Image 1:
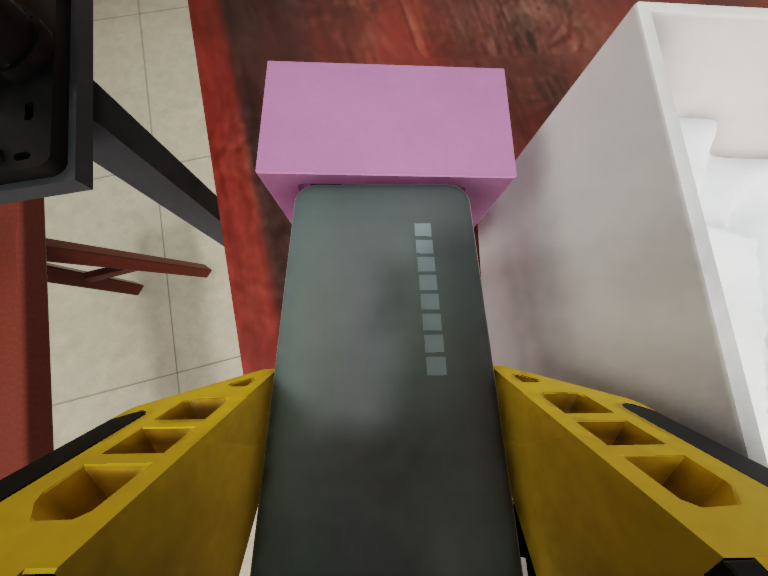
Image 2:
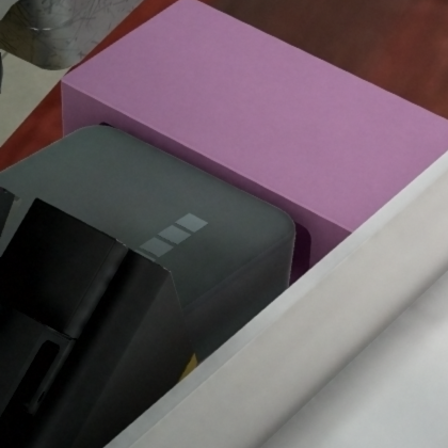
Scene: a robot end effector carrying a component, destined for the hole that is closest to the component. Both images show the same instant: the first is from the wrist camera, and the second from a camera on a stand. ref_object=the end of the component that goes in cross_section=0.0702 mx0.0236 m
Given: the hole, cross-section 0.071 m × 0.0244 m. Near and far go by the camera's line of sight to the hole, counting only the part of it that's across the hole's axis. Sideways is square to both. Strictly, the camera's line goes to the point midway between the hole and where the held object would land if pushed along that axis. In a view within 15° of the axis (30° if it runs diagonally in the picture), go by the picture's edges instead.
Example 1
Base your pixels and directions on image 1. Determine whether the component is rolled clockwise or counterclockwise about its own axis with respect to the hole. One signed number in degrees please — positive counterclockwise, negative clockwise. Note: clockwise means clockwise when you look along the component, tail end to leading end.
1
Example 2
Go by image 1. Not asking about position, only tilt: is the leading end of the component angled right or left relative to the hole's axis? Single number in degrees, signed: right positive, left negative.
-1
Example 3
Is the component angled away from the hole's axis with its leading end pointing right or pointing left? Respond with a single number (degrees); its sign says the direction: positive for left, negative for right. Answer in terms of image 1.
1
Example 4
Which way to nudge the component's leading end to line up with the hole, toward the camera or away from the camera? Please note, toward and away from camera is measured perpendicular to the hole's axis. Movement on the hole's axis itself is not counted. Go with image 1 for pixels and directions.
Away
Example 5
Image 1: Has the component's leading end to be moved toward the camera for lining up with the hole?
No
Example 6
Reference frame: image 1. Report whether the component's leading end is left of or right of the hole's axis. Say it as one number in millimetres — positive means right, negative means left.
0
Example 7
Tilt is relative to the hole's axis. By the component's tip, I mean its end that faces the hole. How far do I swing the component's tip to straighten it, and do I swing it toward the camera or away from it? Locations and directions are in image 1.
7°, toward the camera
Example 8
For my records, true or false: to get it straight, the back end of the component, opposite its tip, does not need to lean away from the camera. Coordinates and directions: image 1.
False
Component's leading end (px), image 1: (382, 199)
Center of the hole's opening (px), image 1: (381, 200)
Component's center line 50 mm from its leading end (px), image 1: (383, 309)
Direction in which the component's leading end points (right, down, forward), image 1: [-0.01, -0.94, 0.33]
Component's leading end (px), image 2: (197, 201)
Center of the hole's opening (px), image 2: (201, 207)
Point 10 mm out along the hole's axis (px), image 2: (176, 227)
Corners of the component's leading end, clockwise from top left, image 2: (108, 120), (298, 213), (288, 285), (104, 190)
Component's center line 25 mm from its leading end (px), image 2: (135, 241)
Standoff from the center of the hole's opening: 2 mm
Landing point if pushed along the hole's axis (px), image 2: (201, 198)
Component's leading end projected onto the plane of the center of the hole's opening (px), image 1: (382, 196)
